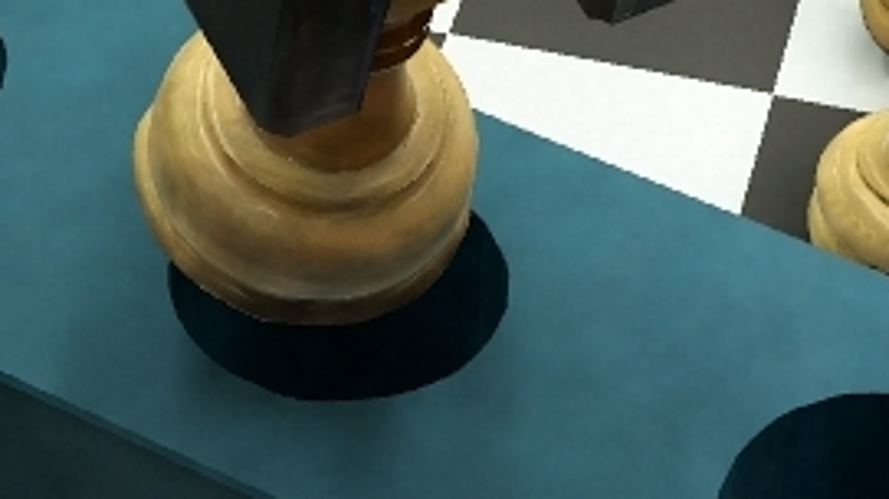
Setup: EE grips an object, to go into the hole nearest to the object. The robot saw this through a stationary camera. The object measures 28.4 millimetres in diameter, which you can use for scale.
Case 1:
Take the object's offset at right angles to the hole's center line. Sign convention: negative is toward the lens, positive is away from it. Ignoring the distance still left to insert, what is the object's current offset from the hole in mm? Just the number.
-2
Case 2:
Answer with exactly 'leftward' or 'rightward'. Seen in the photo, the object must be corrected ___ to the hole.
rightward
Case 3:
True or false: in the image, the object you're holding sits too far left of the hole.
True
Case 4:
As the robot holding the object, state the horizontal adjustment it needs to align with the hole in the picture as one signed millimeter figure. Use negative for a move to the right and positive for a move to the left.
-3 mm
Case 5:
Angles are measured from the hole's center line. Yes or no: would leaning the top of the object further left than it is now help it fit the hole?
yes
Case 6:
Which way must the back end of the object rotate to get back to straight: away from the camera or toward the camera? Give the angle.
Away from the camera, 16°
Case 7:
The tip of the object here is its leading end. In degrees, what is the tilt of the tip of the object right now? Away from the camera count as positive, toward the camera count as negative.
+16°
